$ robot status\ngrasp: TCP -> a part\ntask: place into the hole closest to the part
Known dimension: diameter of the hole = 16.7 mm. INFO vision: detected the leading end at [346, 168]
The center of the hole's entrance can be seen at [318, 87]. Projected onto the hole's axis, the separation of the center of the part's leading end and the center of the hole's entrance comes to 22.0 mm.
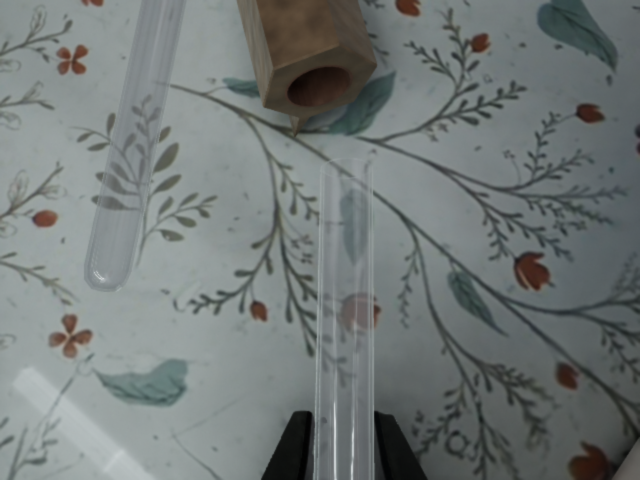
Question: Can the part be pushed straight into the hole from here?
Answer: No. Tilt the part's tail end 15 degrees right and 6 degrees away from the camera, pivoting on its leading end. Move the part 1.3 mm left and 3.2 mm toward the camera. Then slide it straight in.
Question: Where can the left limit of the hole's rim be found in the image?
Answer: [288, 97]
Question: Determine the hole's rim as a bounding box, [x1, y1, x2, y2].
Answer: [287, 66, 350, 106]
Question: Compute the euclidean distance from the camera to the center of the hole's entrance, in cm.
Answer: 10.6 cm
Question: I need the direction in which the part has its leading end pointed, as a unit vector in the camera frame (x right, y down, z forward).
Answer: [0.02, -0.97, 0.22]
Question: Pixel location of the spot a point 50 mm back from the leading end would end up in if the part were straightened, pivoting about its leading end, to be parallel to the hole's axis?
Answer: [401, 365]
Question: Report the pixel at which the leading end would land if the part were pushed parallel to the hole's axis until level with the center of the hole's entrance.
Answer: [325, 92]
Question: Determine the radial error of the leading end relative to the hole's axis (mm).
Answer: 3.5 mm
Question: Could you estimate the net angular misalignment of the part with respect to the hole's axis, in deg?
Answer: 16 degrees
